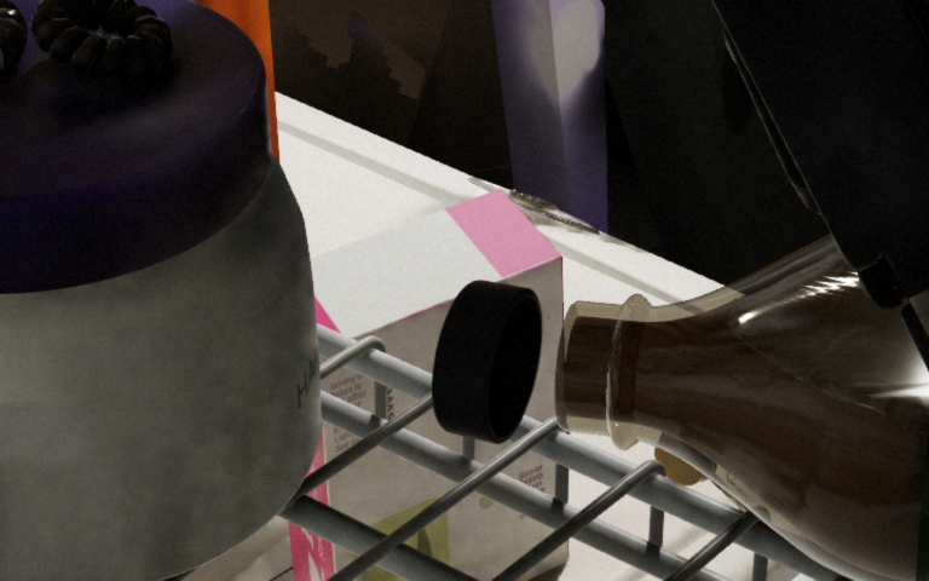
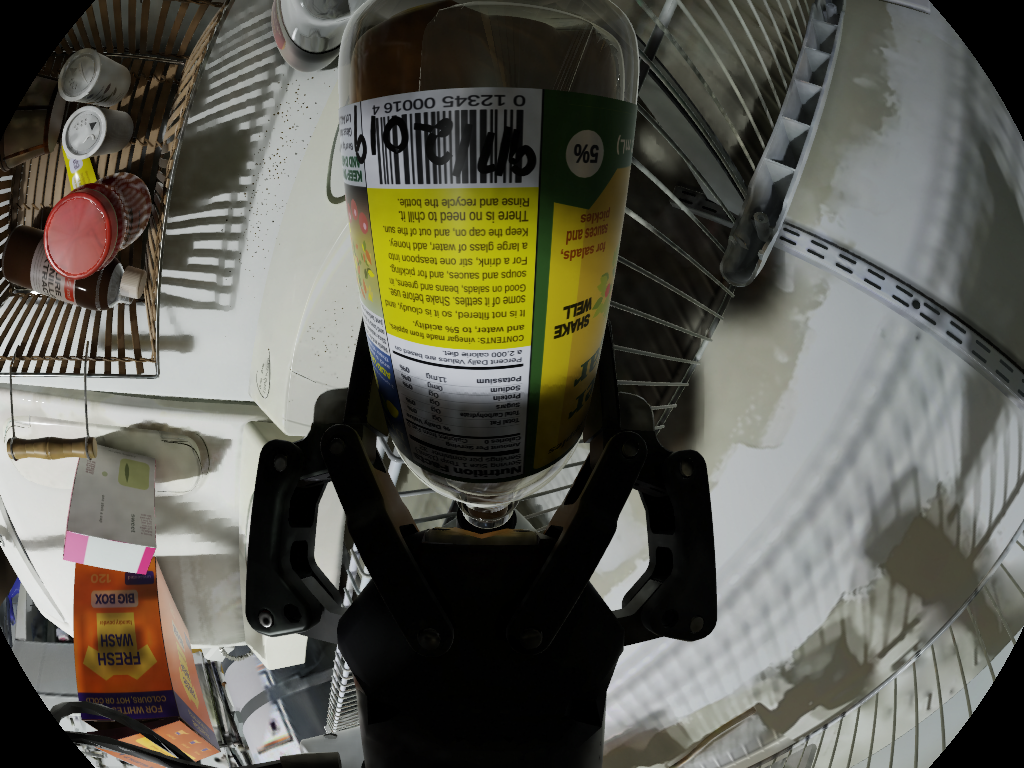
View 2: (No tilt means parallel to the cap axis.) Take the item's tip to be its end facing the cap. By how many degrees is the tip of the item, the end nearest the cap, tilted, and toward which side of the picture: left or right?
6° to the right
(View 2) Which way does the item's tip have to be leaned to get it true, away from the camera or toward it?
Toward
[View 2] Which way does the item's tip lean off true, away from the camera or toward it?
Away
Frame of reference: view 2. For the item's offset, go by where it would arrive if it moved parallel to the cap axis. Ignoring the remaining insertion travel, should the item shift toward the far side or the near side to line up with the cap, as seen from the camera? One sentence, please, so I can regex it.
It should shift toward the far side.
